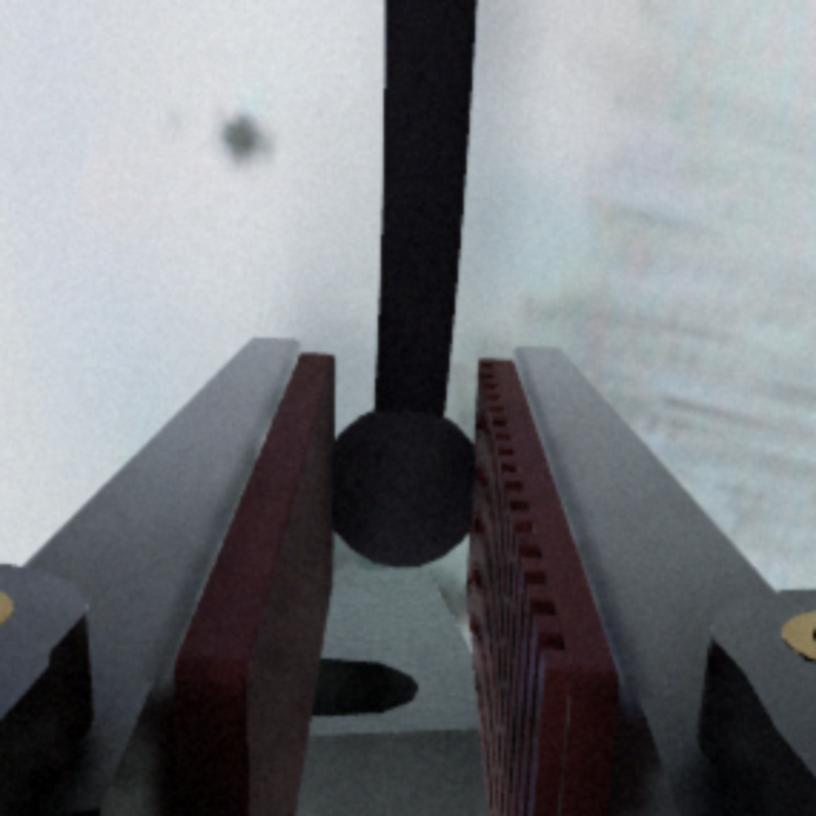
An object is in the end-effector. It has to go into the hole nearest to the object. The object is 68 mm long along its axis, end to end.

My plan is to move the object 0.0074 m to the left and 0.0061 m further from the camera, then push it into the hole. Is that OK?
No. Swing the object's back end 2 deg nearer to the camera, pivoting on its leading end. Then make that move, and slide it straight in.
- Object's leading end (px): (401, 567)
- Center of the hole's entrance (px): (321, 686)
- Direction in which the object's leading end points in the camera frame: [-0.03, 0.93, 0.35]
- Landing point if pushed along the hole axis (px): (397, 710)
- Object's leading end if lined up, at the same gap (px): (320, 547)
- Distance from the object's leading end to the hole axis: 0.0096 m
